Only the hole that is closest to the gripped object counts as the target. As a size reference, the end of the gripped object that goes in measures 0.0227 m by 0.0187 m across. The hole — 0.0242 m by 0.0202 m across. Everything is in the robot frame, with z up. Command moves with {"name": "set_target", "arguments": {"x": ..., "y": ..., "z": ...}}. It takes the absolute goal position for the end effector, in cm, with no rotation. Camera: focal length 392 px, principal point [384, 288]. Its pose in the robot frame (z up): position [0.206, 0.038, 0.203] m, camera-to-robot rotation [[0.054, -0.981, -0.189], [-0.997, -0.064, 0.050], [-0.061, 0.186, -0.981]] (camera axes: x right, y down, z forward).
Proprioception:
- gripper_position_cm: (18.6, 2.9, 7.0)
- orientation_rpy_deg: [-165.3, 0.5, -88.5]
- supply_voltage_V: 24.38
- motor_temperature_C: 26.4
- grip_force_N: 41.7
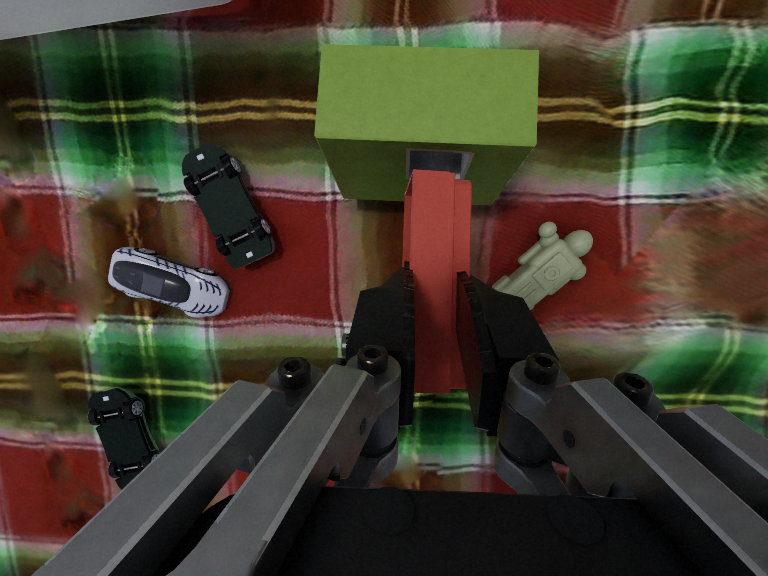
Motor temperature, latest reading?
26.4 C
